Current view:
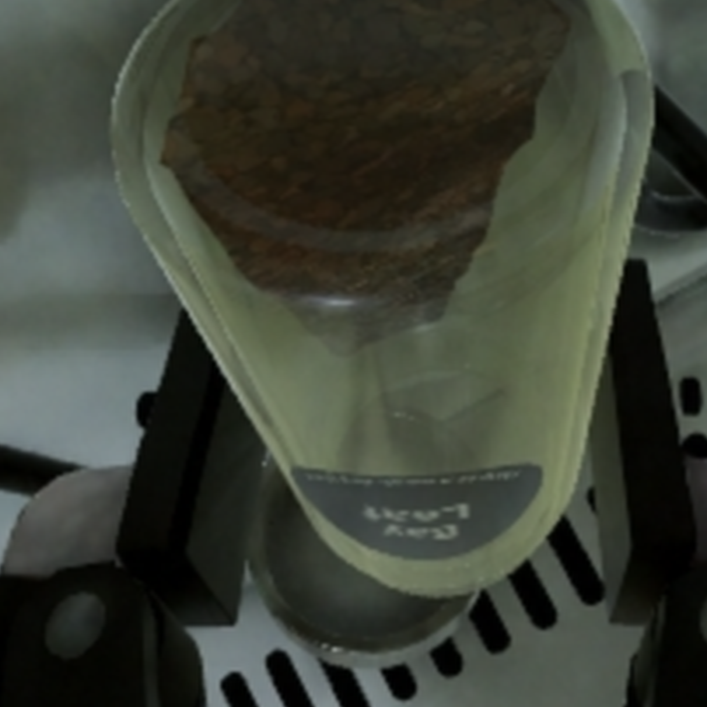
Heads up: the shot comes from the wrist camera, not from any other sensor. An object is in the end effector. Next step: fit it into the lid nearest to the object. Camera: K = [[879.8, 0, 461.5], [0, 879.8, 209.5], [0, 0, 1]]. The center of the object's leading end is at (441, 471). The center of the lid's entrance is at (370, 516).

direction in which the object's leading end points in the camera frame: [0.04, 0.58, 0.81]
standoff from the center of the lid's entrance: 17 mm
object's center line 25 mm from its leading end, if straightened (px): (447, 406)
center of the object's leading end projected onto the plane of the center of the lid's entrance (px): (438, 505)
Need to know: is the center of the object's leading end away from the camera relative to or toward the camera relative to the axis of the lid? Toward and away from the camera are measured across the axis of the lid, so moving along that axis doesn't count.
away
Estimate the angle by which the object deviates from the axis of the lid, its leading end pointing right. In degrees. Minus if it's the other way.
+5.0
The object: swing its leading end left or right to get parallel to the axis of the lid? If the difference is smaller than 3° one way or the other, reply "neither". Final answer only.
left
